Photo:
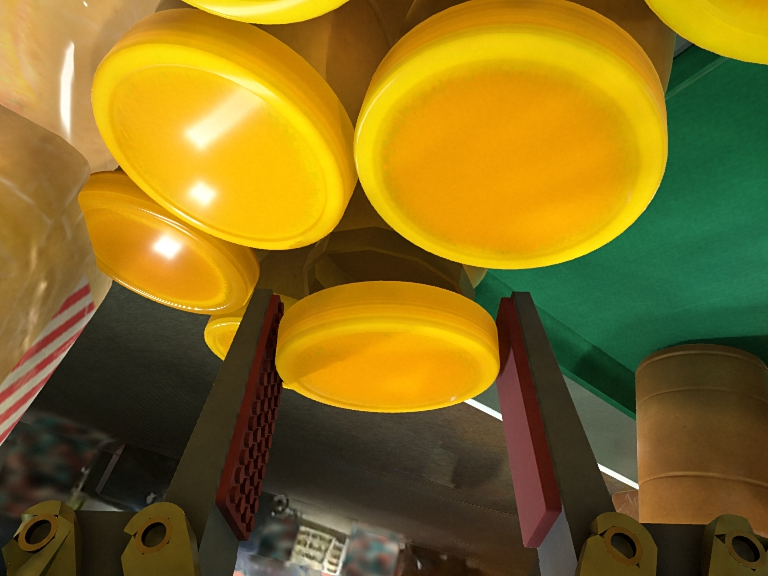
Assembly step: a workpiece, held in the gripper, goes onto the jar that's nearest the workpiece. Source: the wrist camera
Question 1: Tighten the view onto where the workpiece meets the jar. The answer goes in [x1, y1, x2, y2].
[190, 130, 580, 520]
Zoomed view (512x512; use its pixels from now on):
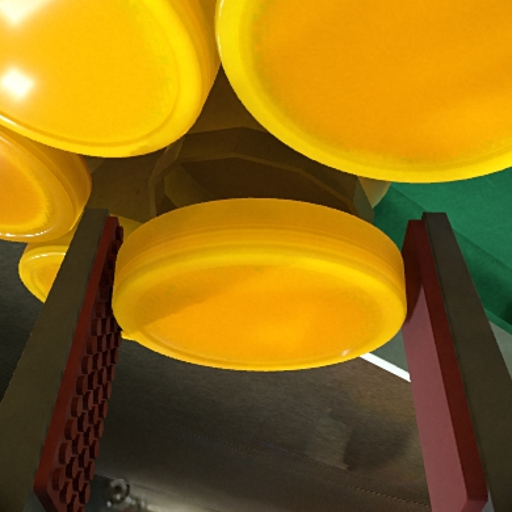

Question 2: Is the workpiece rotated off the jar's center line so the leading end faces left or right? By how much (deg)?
left, 12.1 degrees

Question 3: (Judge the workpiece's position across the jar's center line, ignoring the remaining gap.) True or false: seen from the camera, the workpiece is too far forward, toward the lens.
True

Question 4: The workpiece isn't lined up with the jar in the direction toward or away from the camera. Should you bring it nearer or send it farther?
Farther

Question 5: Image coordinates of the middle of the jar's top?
[255, 226]

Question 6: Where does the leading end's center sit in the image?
[259, 277]

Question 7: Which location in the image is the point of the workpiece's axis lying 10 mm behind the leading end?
[258, 322]

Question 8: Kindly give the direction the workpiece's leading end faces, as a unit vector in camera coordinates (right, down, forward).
[0.02, -0.83, 0.55]

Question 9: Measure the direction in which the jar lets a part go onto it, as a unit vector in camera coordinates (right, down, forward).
[0.23, -0.81, 0.54]

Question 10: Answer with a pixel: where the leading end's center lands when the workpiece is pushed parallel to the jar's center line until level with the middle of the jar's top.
[275, 216]
